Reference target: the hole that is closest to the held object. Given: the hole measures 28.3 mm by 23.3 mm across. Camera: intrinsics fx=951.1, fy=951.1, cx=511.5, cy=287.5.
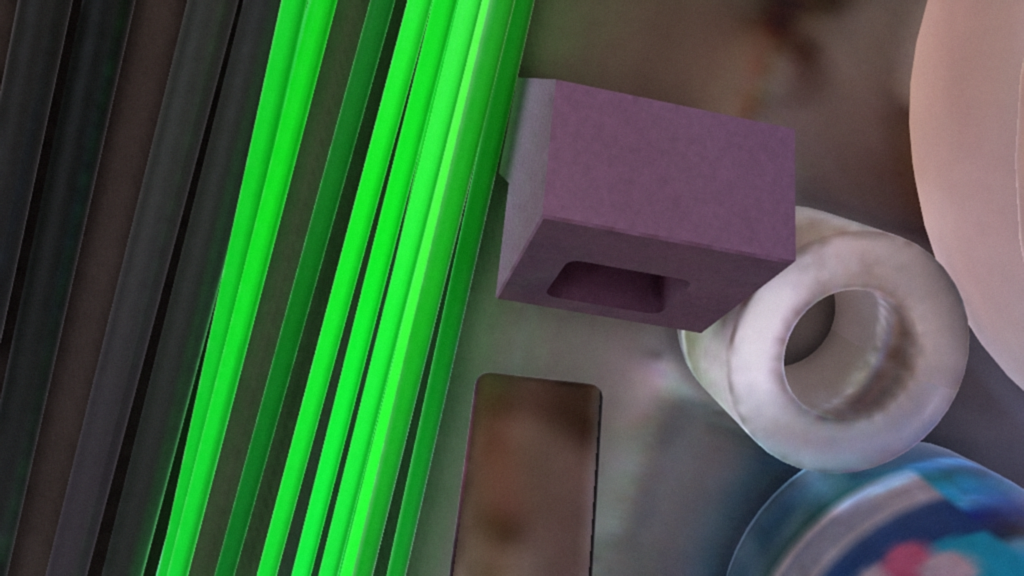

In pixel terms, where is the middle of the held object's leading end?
[537, 394]
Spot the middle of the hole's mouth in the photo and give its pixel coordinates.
[616, 288]
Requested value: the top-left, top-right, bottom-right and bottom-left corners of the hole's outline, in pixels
[569, 259], [695, 281], [658, 315], [543, 295]
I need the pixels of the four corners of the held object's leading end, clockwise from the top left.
[478, 366], [603, 380], [591, 419], [477, 406]
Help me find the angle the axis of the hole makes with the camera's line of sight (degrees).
68 deg
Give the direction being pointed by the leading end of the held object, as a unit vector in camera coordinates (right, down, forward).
[0.10, -0.86, 0.50]
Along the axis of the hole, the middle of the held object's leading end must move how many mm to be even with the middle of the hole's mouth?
25.8 mm
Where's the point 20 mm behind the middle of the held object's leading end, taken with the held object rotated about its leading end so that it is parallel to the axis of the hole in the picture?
[528, 486]
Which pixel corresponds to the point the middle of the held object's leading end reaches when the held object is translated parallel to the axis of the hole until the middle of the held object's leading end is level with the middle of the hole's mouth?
[548, 284]
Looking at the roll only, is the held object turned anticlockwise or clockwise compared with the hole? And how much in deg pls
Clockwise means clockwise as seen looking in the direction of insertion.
anticlockwise, 10 deg
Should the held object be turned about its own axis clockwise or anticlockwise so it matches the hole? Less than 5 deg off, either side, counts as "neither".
clockwise
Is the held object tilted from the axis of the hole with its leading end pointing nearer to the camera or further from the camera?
further
